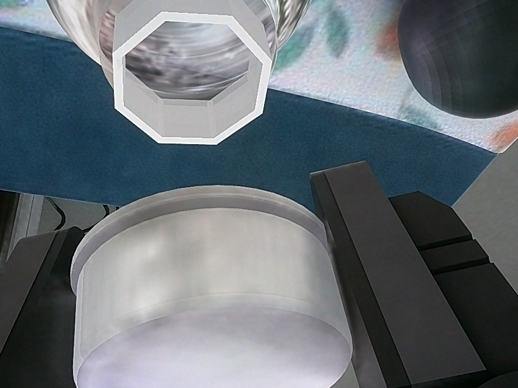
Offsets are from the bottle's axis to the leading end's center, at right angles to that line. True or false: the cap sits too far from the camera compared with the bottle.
True
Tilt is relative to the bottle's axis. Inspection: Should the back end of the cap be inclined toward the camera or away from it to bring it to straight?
The back end should be inclined 3° toward the camera.
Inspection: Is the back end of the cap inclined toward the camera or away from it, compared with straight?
The back end is inclined 3° away from the camera.
